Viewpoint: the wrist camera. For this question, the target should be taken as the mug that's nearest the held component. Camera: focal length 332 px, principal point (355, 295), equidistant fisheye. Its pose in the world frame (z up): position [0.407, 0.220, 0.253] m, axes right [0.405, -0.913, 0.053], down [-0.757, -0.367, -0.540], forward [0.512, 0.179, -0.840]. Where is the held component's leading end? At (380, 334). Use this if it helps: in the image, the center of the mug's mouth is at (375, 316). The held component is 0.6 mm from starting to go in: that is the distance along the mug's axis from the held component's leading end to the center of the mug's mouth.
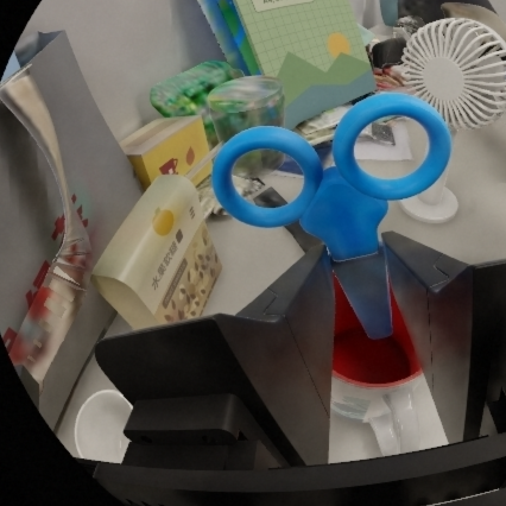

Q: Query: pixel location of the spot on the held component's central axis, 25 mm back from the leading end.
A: (374, 312)
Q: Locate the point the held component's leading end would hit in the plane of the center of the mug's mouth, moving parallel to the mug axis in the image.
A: (380, 334)
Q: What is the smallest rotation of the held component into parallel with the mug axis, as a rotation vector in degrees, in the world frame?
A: [12, 8, 0]
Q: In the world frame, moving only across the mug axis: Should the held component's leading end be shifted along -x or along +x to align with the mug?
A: +x
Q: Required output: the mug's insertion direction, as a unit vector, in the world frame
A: [0.00, 0.00, -1.00]
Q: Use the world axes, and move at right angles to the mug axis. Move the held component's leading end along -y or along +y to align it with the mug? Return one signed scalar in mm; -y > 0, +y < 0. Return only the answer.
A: -7
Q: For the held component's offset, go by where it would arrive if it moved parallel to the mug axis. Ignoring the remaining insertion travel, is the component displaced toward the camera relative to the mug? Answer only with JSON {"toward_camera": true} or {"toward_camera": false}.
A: {"toward_camera": true}
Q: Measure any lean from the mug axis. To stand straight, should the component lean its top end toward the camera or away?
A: away
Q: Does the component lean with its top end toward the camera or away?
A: toward
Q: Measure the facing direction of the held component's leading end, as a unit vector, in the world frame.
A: [0.13, -0.20, -0.97]
